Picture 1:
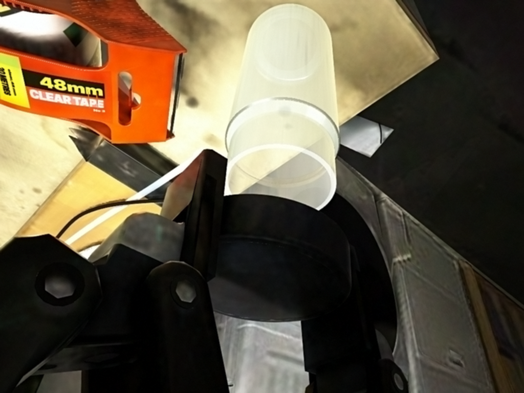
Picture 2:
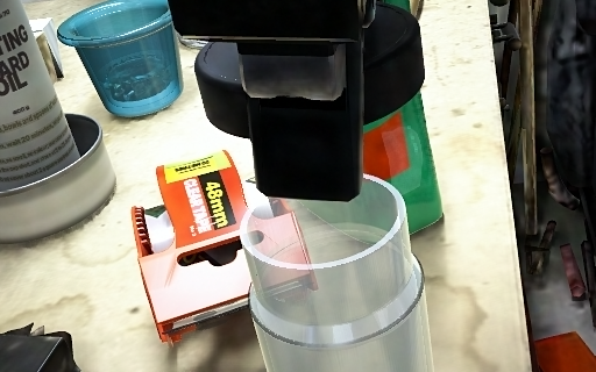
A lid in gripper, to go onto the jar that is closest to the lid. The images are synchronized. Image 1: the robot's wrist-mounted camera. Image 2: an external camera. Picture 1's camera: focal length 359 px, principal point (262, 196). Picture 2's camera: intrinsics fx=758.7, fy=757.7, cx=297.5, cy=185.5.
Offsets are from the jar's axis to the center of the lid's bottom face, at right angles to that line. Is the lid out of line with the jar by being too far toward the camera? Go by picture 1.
Yes
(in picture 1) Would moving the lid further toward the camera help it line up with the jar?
No
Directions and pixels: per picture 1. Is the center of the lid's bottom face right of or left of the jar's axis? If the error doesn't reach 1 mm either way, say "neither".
left
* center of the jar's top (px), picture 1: (278, 186)
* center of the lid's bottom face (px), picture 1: (260, 249)
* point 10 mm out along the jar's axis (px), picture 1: (277, 207)
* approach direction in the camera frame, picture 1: [0.08, -0.77, 0.64]
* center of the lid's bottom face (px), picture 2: (313, 88)
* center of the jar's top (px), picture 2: (321, 216)
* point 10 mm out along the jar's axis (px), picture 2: (314, 181)
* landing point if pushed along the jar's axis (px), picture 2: (333, 199)
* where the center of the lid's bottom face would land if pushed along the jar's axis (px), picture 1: (268, 173)
